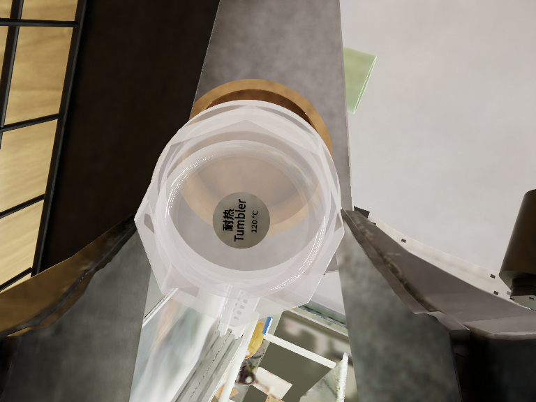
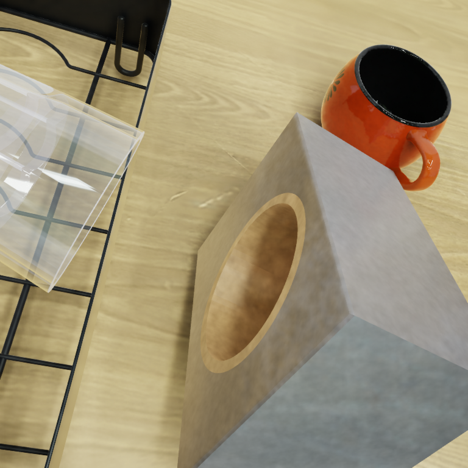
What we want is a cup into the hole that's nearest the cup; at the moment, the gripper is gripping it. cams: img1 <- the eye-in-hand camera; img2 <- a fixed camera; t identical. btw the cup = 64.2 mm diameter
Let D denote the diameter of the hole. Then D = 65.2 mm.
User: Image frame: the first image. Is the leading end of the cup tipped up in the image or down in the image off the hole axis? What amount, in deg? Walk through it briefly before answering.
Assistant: Leading end at (247, 191)
50 mm back along its center line: (243, 211)
If it were straight, that would be at (242, 232)
The difference has a component of 20.6 px up in the image
At about 3.59 px/mm, that's 20.6 / 3.59 = 5.7 mm
Its tail end leans asin(5.7 / 50) = 7° that way, so its leading end points down in the image
Answer: 7° down

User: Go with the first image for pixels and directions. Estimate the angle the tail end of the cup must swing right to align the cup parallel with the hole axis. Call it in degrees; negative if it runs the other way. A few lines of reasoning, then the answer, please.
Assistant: Leading end at (247, 191)
50 mm back along its center line: (243, 211)
If it were straight, that would be at (242, 232)
The difference has a component of 0.9 px right
At about 3.74 px/mm, that's 0.9 / 3.74 = 0.2 mm
Its tail end leans asin(0.2 / 50) = 0° that way
Answer: 0

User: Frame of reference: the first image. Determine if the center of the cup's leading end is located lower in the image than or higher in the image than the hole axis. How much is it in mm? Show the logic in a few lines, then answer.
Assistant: Leading end at (247, 191), hole at (252, 160)
Gap along the axis ≈ 61.3 mm
Pushed straight in, it lands at (251, 161)
Its miss has a component of 1.1 px down in the image
Scale that way ≈ 2.13 px/mm
Offset = 1.1 / 2.13 = 0.5 mm
Answer: 0.5 mm lower

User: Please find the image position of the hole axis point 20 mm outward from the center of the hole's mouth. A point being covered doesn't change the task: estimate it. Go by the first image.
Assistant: (251, 168)

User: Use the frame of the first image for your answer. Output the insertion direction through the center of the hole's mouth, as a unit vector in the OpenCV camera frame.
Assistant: [-0.01, -0.24, 0.97]

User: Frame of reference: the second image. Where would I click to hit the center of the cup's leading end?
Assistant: (98, 211)

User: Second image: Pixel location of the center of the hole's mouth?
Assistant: (247, 278)

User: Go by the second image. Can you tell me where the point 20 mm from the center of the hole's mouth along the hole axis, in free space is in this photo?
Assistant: (202, 257)

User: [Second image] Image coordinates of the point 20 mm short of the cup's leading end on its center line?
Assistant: (45, 181)

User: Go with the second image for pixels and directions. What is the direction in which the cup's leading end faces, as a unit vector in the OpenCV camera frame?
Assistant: [0.84, 0.50, 0.21]

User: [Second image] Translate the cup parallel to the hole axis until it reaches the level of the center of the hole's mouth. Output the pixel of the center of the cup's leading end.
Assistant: (246, 280)
